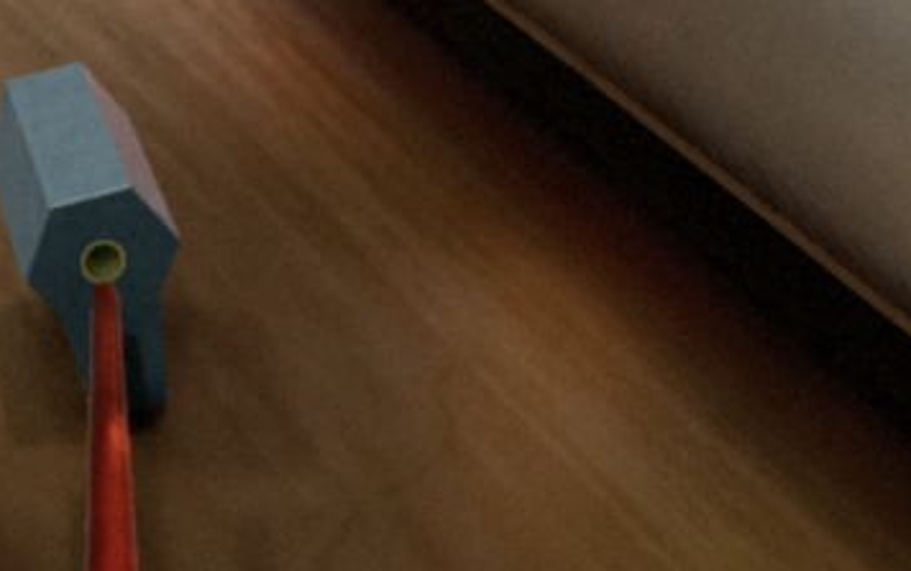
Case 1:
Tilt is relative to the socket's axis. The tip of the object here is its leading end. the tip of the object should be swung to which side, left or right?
left
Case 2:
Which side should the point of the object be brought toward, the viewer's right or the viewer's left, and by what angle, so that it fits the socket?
The viewer's left, 11°
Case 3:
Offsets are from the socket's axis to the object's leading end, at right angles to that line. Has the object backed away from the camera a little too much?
No
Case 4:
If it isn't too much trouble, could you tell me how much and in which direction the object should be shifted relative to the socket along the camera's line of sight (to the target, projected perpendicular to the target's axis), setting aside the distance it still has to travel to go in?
3.1 mm away from the camera
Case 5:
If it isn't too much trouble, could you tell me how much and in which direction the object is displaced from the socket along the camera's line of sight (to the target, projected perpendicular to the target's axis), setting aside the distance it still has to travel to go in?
3.1 mm toward the camera
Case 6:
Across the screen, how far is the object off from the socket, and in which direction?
1.1 mm to the left
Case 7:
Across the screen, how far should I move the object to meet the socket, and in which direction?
1.1 mm to the right
